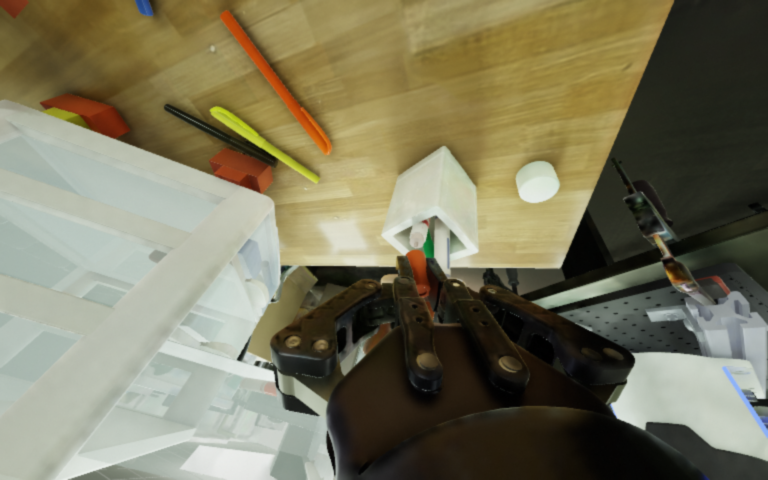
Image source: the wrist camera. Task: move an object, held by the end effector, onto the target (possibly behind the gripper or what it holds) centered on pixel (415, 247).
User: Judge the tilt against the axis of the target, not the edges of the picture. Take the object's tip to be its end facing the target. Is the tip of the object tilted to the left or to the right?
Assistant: The tip is tilted to the left.
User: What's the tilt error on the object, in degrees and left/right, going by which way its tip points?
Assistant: 13° left
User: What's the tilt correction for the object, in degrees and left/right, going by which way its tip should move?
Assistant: 13° right
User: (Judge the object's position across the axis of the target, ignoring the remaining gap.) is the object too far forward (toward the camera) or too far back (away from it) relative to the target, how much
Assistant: too far forward, 9 mm
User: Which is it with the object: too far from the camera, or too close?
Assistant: Too close to the camera, 9 mm.
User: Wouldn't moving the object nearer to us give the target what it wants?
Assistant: No
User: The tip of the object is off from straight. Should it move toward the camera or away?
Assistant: toward
